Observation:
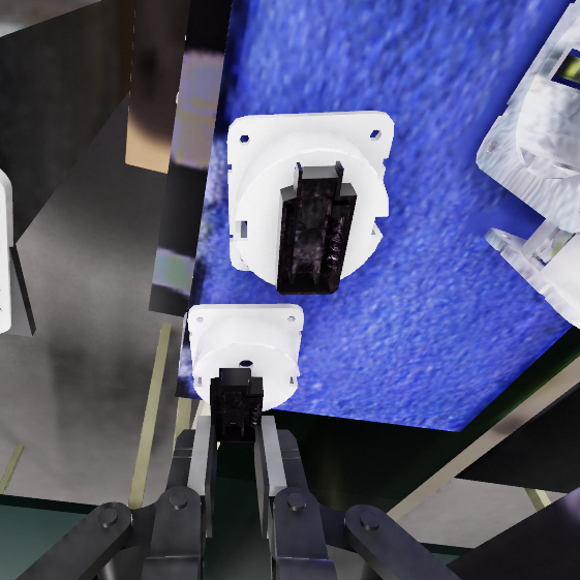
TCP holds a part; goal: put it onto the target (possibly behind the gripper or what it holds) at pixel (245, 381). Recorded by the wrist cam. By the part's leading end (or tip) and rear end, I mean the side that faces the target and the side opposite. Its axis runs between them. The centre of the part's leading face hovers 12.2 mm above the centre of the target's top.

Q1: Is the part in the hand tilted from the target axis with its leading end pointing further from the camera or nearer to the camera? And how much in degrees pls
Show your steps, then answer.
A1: If it were straight, the part would be seen about 52° from end-on
It's seen about 52° from end-on
Its rear end leans 52 - 52 = 0°
Final answer: 0°
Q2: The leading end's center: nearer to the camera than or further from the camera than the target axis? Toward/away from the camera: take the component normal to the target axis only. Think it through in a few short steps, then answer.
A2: Leading end at [235, 399], target at [245, 381]
Gap along the axis ≈ 12.2 mm
Pushed straight on, it lands at [235, 373]
Its miss has a component of 8.3 px nearer to the camera
Scale that way ≈ 1.72 px/mm
Offset = 8.3 / 1.72 = 4.8 mm
Final answer: Nearer
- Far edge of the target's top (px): [245, 414]
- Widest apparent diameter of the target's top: 107 px
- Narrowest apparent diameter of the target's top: 70 px
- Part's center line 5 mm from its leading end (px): [236, 410]
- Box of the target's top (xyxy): [193, 343, 299, 414]
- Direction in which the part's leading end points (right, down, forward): [0.03, -0.71, 0.71]
